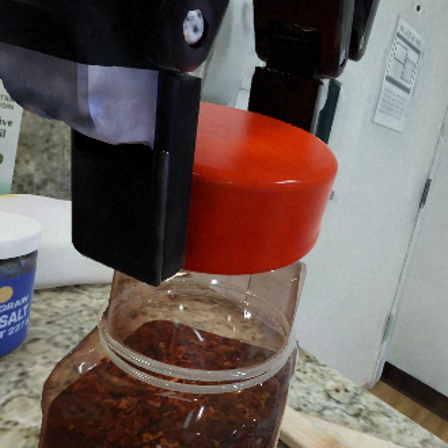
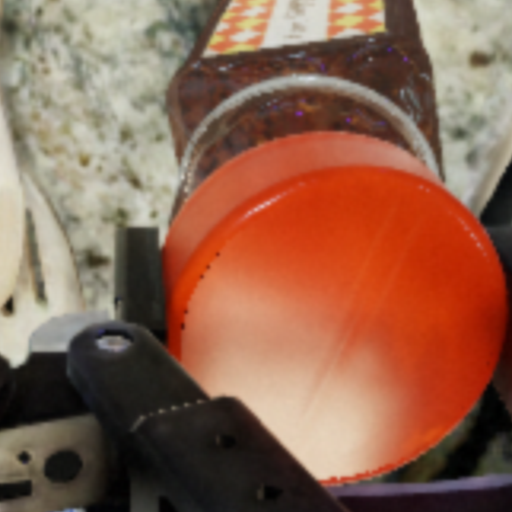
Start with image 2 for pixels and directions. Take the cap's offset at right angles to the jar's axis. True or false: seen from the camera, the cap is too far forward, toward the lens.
False
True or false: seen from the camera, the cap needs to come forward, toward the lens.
True
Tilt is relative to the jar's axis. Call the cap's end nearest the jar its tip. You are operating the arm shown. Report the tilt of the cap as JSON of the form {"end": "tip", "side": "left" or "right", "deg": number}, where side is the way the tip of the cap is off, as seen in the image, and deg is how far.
{"end": "tip", "side": "left", "deg": 13}
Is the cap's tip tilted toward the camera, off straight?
No.
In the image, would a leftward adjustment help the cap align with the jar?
Yes
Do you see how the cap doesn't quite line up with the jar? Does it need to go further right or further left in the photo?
It needs to go further left.
